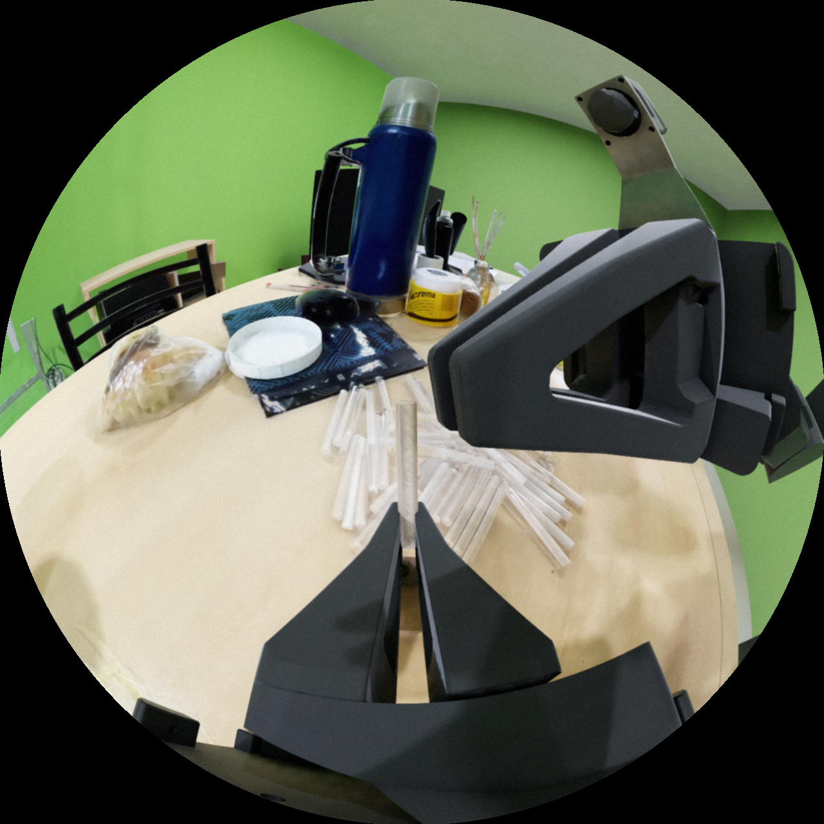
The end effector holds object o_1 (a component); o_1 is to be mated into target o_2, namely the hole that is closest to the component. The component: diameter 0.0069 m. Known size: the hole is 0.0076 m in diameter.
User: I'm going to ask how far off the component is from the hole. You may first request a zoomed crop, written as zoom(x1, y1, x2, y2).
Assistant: zoom(360, 480, 490, 610)
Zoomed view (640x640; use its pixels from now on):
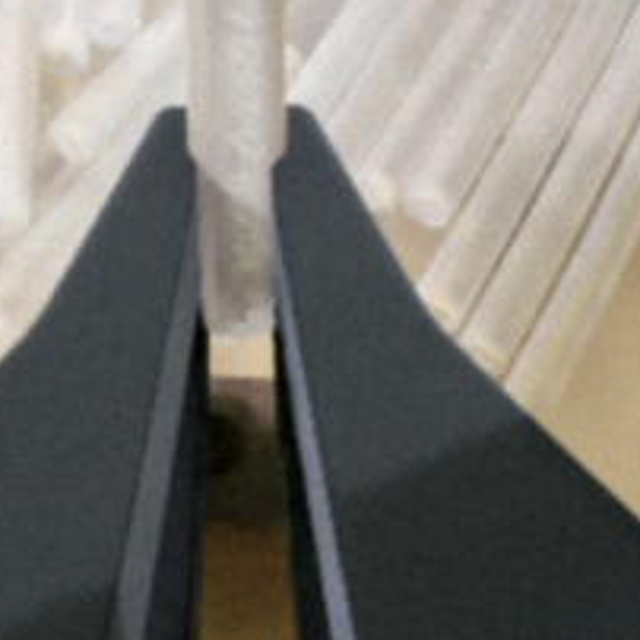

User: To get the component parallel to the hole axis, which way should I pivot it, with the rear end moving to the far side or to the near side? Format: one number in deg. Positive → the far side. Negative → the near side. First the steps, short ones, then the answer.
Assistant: If it were straight, the component would be seen about 46° from end-on
It's seen about 50° from end-on
Its rear end leans 50 - 46 = 4° to the far side, so its leading end points to the near side
Final answer: -4

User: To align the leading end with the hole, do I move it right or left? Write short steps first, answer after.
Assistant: Leading end at (241, 313), hole at (201, 444)
Gap along the axis ≈ 15.2 mm
Pushed straight in, it lands at (240, 441)
Its miss has a component of 39.1 px right
Scale that way ≈ 12.3 px/mm
Offset = 39.1 / 12.3 = 3.2 mm
Final answer: left

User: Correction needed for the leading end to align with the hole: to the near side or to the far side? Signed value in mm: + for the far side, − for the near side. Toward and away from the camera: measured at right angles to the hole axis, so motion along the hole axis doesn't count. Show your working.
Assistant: Leading end at (241, 313), hole at (201, 444)
Gap along the axis ≈ 15.2 mm
Pushed straight in, it lands at (240, 441)
Its miss has a component of 3.2 px to the far side
Scale that way ≈ 8.8 px/mm
Offset = 3.2 / 8.8 = 0.4 mm
Final answer: -0.4

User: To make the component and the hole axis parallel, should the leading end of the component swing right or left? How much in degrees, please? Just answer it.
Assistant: left, 1°

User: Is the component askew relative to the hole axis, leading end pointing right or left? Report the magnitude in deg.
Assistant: right, 1°
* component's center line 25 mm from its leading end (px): (234, 28)
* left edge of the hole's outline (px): (154, 444)
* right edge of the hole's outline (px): (248, 444)
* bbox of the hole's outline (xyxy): [155, 411, 247, 479]
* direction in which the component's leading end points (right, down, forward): [0.02, 0.97, 0.23]
